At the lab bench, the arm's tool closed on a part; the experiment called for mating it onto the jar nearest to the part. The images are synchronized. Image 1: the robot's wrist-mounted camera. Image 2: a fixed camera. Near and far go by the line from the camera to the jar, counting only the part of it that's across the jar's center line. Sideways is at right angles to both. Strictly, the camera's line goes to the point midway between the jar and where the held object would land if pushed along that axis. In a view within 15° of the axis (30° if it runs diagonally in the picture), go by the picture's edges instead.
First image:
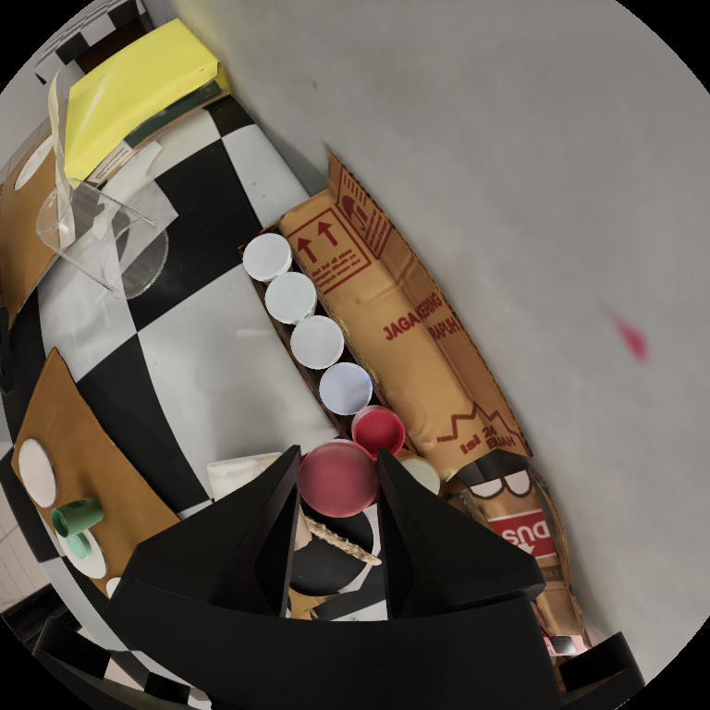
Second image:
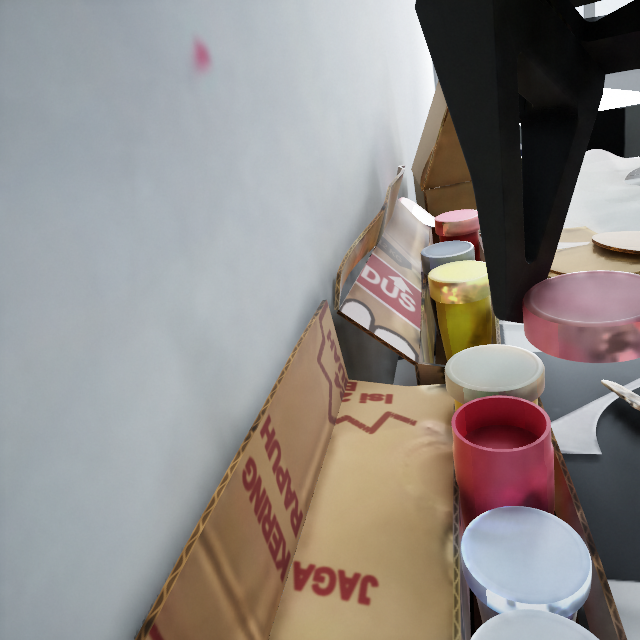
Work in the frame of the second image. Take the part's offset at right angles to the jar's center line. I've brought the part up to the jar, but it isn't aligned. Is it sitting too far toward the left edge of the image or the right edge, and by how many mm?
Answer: The right edge, 22.2 mm
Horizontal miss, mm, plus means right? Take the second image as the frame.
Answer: 22.2 mm
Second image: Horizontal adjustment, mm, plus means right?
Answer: -22.2 mm
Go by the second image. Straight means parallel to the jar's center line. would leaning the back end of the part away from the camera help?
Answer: yes
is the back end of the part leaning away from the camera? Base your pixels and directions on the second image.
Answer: no
